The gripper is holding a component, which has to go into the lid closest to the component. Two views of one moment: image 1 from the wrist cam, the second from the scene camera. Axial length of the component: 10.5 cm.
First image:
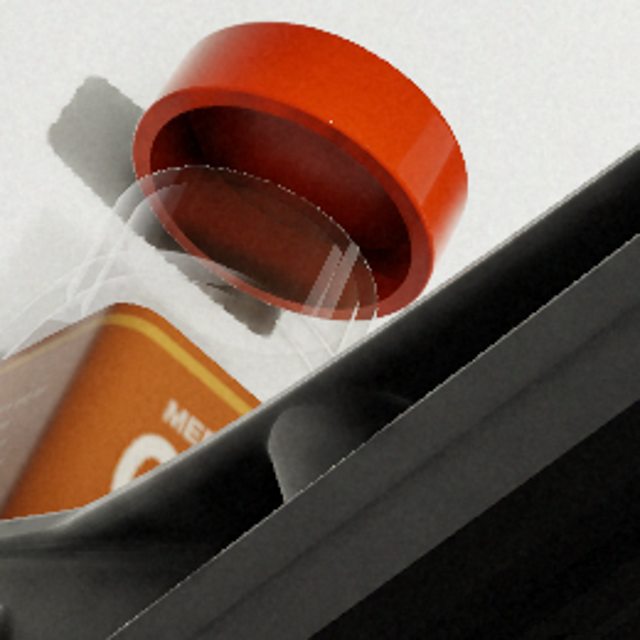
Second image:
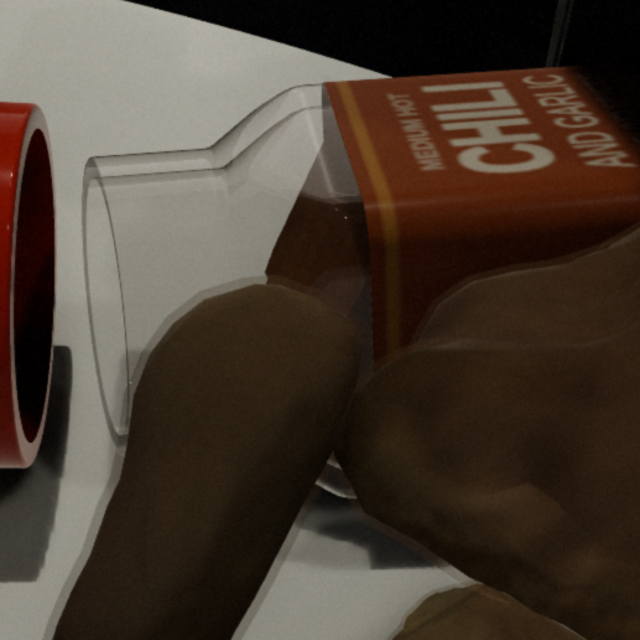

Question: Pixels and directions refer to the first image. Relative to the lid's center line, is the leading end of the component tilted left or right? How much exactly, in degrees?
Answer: left, 4°

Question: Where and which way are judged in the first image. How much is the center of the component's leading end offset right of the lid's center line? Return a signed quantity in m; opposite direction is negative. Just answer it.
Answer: -0.0002

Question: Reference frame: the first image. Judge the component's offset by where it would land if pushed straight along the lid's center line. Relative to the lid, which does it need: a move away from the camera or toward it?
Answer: toward

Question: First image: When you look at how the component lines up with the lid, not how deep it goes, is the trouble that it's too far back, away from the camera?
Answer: Yes

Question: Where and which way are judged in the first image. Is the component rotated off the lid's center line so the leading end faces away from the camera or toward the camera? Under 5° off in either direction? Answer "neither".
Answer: away

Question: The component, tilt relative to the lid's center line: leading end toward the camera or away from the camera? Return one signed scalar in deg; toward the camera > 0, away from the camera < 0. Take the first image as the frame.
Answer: -7
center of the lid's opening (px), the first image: x=278, y=212
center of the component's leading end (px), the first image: x=241, y=271
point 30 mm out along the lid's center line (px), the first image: x=175, y=383
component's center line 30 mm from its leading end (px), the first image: x=158, y=443
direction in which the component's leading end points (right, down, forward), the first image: [0.38, -0.79, 0.49]
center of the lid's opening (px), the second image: x=35, y=284
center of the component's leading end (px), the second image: x=106, y=306
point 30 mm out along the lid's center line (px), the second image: x=278, y=291
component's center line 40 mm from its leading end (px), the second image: x=412, y=275
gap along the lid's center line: 0.0083 m
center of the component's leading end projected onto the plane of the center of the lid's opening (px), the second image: x=37, y=304
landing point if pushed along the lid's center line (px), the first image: x=268, y=226

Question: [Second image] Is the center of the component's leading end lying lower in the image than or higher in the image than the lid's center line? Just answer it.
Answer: lower

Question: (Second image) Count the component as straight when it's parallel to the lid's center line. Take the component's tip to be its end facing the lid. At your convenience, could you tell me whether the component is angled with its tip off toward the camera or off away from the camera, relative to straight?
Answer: Away
